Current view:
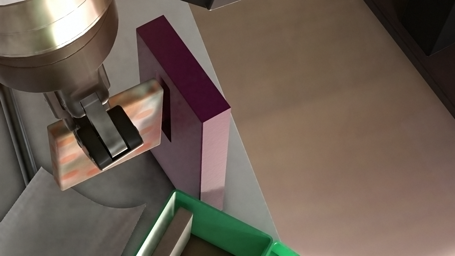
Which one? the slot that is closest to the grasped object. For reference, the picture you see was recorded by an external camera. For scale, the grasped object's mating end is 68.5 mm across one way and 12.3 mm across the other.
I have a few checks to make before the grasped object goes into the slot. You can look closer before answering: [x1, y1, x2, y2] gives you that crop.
[30, 60, 210, 240]
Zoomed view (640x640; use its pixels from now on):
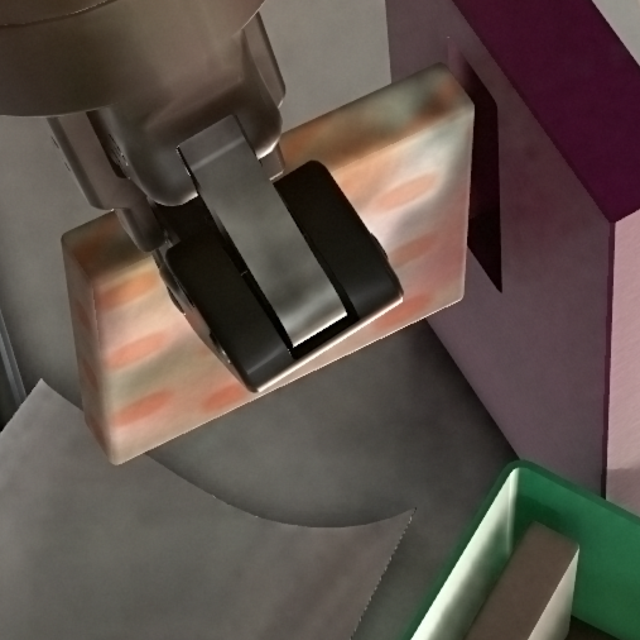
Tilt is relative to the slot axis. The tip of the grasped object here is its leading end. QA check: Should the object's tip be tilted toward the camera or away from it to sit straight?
The tip should be tilted 4° toward the camera.
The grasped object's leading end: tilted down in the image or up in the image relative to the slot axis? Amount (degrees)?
1° down
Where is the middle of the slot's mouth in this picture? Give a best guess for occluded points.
[476, 170]
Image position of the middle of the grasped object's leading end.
[455, 183]
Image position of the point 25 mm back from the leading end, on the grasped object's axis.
[337, 241]
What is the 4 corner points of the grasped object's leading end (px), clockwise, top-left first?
[442, 56], [478, 105], [466, 299], [434, 253]
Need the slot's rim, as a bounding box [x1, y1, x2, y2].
[447, 32, 502, 296]
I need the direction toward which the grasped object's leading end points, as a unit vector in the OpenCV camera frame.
[0.83, -0.43, 0.35]
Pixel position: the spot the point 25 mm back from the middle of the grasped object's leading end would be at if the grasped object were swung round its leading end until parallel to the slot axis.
[337, 245]
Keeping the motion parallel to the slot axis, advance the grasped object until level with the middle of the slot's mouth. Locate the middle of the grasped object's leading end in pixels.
[476, 171]
